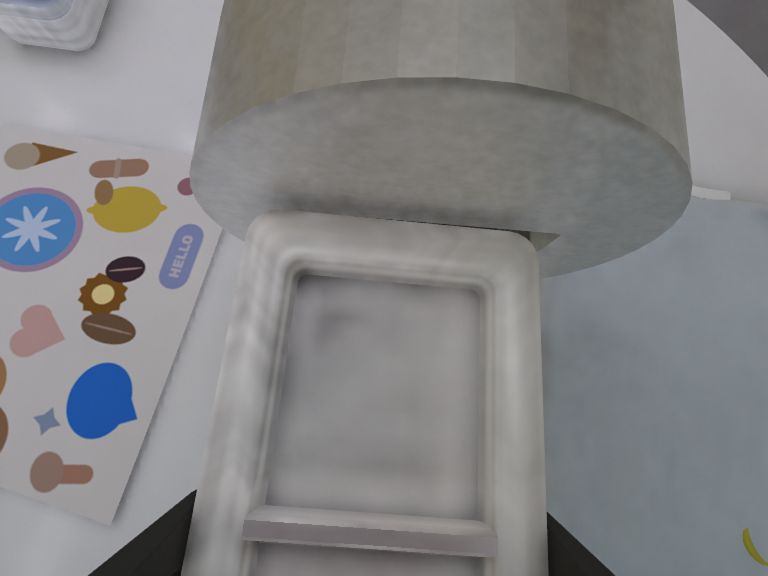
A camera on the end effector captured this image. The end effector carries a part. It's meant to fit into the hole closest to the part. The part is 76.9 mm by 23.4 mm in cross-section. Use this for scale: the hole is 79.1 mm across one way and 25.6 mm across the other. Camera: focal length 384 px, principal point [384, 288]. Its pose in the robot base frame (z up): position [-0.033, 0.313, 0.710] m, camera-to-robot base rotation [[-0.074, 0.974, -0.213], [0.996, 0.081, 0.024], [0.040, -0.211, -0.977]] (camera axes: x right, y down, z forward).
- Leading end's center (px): [393, 235]
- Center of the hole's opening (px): [422, 237]
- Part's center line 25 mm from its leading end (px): [386, 319]
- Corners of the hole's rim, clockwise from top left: [292, 211], [562, 234], [527, 258], [306, 240]
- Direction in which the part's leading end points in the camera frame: [0.08, -0.96, 0.27]
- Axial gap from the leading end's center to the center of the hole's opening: 4 mm
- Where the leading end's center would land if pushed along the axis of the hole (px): [394, 222]

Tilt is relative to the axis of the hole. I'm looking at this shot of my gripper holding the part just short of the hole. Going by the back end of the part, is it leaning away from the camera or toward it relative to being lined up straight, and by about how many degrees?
Toward the camera, 3.5°

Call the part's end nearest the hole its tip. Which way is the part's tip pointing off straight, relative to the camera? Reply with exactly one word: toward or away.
away

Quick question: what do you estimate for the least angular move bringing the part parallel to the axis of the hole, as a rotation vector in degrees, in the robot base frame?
[0, 3, 0]

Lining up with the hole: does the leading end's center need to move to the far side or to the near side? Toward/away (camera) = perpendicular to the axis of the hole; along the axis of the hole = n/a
Far side

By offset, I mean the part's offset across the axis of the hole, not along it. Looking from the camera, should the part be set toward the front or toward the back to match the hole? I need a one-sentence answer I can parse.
It should be set toward the back.

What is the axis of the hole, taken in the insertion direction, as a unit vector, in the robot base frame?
[-1.00, 0.00, 0.00]

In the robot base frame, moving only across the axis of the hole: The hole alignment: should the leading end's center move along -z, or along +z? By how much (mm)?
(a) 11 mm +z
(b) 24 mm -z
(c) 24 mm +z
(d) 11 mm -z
d

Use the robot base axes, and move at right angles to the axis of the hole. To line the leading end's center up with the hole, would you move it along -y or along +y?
+y

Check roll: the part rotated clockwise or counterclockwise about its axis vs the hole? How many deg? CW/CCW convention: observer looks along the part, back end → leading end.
Clockwise, 0.5°

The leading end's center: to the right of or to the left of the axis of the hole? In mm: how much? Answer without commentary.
Left, 9 mm

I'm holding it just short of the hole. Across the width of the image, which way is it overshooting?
To the left.
